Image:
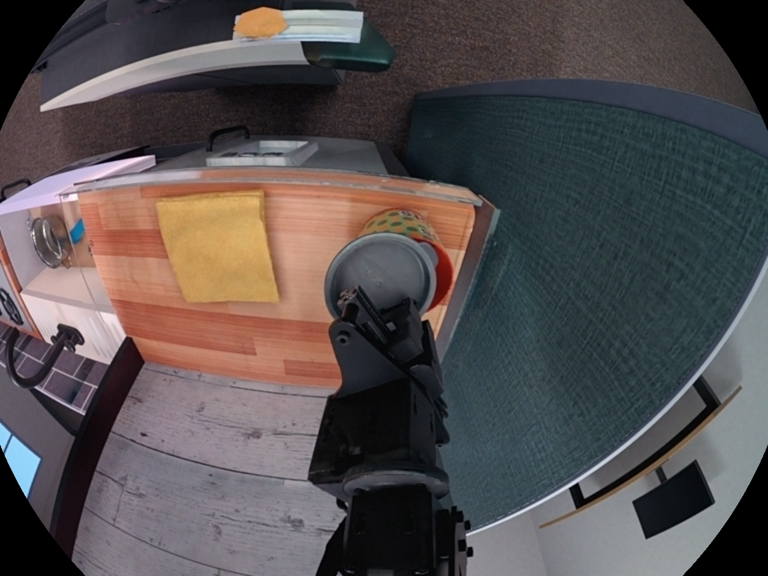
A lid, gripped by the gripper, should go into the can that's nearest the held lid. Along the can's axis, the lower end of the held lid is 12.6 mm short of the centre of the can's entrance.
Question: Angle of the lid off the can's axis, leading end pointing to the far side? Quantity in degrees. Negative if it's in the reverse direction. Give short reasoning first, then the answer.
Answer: Leading end at [379, 284]
10 mm back along its center line: [383, 291]
If it were straight, that would be at [381, 295]
The difference has a component of 2.2 px to the near side
At about 1.45 px/mm, that's 2.2 / 1.45 = 1.5 mm
Its back end leans asin(1.5 / 10) = 9° that way, so its leading end points to the far side
So: 9
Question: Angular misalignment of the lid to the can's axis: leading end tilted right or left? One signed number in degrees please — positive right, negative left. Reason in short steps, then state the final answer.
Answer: Leading end at [379, 284]
10 mm back along its center line: [383, 291]
If it were straight, that would be at [381, 295]
The difference has a component of 3.4 px right
At about 1.79 px/mm, that's 3.4 / 1.79 = 1.9 mm
Its back end leans asin(1.9 / 10) = 11° that way, so its leading end points left
So: -11
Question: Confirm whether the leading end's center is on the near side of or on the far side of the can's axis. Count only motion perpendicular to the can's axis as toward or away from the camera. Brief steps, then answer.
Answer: Leading end at [379, 284], can at [405, 281]
Gap along the axis ≈ 12.6 mm
Pushed straight in, it lands at [378, 273]
Its miss has a component of 12.7 px to the near side
Scale that way ≈ 1.32 px/mm
Offset = 12.7 / 1.32 = 9.6 mm
So: Near side
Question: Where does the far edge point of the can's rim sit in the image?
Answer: [411, 317]
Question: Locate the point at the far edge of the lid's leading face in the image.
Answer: [389, 323]
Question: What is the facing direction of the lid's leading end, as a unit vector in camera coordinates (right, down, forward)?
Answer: [-0.23, -0.40, 0.89]
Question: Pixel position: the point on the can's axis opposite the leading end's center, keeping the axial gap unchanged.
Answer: [408, 293]
